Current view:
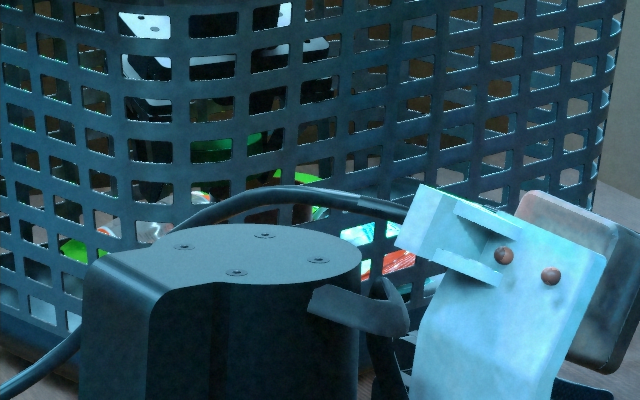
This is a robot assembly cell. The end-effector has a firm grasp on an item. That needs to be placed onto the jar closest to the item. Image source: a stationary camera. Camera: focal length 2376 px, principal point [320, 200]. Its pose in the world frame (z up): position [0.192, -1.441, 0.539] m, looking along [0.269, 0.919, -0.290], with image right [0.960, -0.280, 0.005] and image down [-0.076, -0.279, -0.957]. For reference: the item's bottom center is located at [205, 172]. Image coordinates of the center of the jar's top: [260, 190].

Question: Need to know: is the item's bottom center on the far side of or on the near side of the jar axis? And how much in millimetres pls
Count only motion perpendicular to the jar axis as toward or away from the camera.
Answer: near side, 9.4 mm

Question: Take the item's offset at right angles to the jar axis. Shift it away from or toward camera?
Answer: Away

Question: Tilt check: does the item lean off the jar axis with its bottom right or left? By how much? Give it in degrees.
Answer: right, 1.1°

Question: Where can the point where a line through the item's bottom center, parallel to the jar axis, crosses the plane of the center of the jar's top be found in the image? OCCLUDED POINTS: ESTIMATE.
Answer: [205, 195]

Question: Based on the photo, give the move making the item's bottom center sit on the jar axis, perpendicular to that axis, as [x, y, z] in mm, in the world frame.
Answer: [32.7, 1.5, 0.0]

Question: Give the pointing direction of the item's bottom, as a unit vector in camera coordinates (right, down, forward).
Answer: [0.02, 0.96, 0.27]

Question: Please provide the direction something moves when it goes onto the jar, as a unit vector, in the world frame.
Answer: [0.00, 0.00, -1.00]

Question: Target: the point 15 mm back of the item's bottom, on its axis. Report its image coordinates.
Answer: [204, 146]

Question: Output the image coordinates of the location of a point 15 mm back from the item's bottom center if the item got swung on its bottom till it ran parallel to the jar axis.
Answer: [205, 146]

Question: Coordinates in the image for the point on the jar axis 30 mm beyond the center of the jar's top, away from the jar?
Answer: [260, 139]

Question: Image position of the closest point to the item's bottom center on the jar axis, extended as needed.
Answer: [260, 167]

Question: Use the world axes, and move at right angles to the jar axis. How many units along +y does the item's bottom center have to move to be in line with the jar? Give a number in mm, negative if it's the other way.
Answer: 1.5

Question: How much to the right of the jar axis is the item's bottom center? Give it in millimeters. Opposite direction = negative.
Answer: -31.3

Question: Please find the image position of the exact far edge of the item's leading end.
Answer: [206, 157]
